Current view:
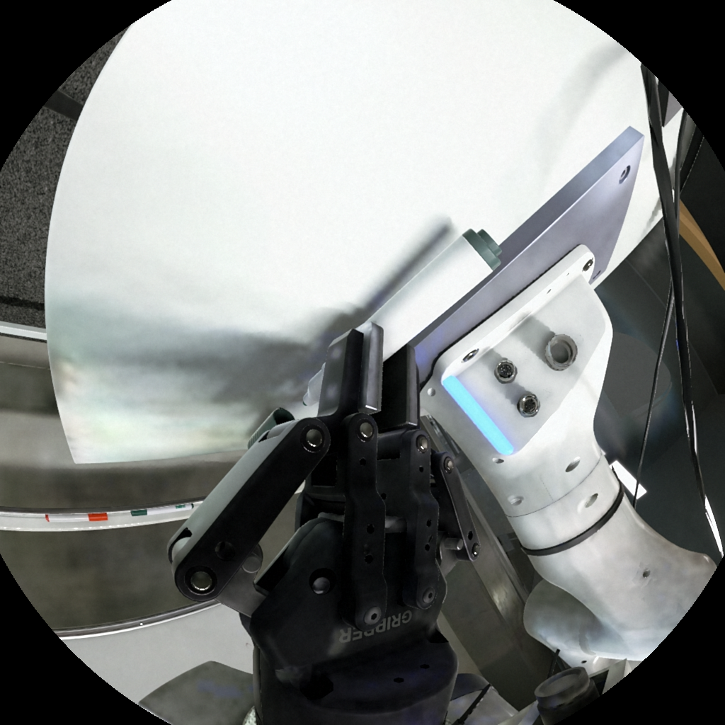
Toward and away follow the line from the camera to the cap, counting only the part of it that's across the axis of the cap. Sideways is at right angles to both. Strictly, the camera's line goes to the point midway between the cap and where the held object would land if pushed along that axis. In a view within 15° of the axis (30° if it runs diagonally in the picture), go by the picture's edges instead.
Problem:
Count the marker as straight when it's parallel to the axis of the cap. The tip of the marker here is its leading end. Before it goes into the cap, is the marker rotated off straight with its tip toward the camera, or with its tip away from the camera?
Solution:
It's rotated with its tip away from the camera.
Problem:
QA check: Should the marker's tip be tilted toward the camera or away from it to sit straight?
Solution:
The tip should be tilted 6° toward the camera.
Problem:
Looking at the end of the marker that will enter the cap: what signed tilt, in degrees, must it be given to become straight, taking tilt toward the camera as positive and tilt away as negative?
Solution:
6°
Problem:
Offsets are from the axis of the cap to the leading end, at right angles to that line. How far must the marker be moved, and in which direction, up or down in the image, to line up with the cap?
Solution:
1.8 mm up
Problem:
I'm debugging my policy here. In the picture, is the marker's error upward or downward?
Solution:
Downward
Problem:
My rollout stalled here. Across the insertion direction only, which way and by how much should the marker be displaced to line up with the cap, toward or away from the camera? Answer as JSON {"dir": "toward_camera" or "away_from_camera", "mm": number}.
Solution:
{"dir": "away_from_camera", "mm": 2.5}
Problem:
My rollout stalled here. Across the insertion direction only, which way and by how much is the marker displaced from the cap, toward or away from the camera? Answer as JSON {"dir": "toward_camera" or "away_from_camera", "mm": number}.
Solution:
{"dir": "toward_camera", "mm": 2.5}
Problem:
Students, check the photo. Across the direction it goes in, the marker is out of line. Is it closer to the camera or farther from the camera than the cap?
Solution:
Closer
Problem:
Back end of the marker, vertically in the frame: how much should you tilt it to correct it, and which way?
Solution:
2°, up
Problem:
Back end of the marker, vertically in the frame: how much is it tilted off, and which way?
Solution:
2°, down
